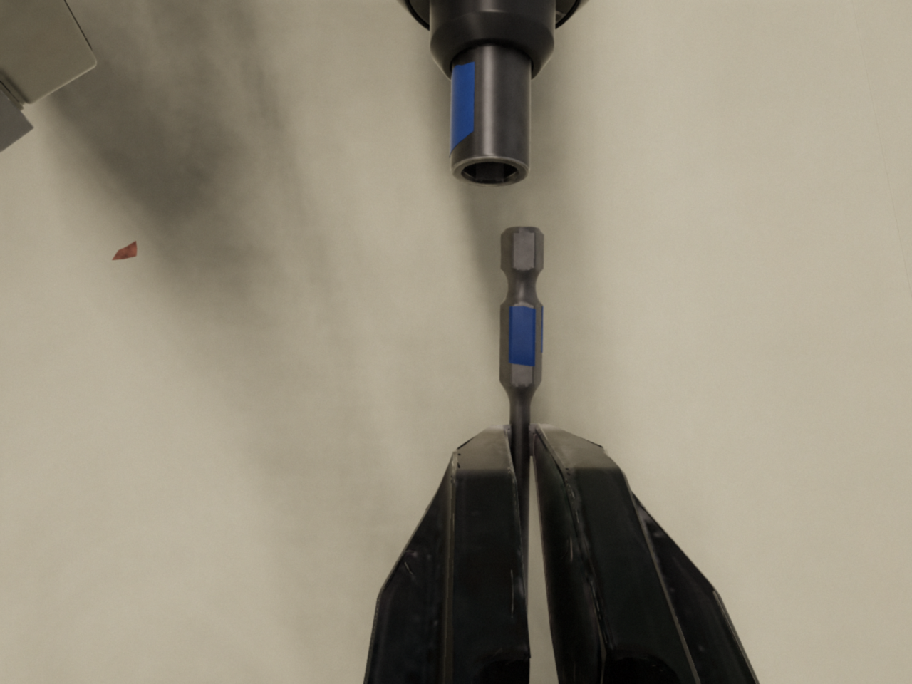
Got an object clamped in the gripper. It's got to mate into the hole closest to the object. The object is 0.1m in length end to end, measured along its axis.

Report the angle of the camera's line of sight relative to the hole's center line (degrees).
69
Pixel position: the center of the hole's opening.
[490, 173]
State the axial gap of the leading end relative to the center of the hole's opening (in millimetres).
0.5
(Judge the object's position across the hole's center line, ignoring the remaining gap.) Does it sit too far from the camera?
Yes.
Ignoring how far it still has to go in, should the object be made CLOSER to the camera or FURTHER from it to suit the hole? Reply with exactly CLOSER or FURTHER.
CLOSER
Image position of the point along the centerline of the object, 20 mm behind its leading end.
[520, 348]
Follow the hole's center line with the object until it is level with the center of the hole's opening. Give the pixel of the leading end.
[522, 224]
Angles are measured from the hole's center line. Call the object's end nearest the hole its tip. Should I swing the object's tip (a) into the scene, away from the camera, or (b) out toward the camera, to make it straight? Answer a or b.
a
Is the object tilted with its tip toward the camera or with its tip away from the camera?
It's tilted 11° with its tip toward the camera.
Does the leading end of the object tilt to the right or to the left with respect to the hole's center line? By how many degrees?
0°
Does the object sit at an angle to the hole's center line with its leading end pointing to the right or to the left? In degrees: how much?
0°
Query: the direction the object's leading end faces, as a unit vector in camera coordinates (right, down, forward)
[0.00, -1.00, -0.08]
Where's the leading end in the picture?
[522, 227]
